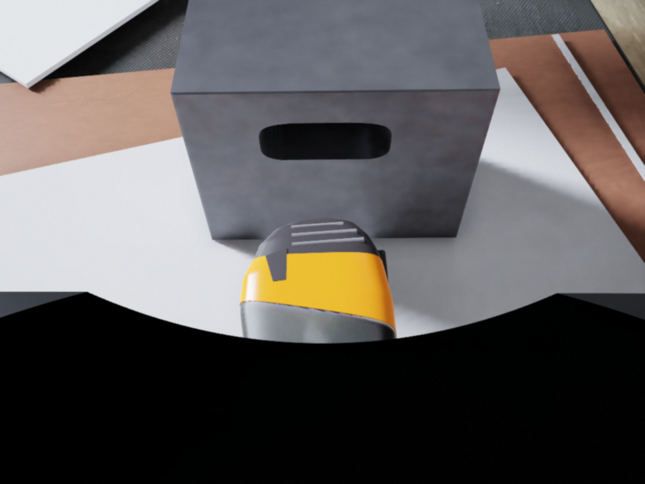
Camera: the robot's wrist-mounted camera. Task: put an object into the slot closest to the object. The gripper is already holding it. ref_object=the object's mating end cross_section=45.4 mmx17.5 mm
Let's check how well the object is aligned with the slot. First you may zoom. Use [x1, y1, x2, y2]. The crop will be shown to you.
[220, 40, 510, 330]
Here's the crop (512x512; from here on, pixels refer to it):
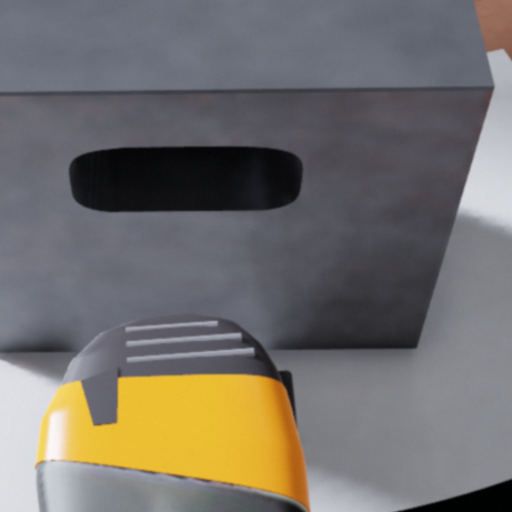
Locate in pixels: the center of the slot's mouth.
(185, 180)
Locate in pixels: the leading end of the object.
(170, 334)
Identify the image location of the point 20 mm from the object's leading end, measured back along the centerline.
(171, 427)
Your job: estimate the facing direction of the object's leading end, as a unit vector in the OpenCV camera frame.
[-0.02, -0.81, 0.58]
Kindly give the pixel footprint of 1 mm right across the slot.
5.0
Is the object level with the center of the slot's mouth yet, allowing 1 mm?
No
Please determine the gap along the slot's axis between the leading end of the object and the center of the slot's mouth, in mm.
35
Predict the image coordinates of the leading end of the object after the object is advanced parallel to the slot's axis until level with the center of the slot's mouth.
(170, 193)
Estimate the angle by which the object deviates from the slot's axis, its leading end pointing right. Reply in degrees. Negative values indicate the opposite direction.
-1
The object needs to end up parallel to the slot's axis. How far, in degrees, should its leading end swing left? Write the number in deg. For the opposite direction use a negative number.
-1
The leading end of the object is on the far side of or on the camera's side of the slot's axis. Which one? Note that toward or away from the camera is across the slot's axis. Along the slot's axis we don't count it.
Far side
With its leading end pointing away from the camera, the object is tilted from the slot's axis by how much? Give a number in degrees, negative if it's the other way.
+1
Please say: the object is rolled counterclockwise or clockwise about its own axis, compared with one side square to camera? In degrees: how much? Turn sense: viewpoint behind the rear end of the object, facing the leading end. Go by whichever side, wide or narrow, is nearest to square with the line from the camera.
9° counterclockwise
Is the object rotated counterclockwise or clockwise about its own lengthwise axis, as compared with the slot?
Counterclockwise
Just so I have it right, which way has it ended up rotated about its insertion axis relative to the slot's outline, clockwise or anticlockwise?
Anticlockwise
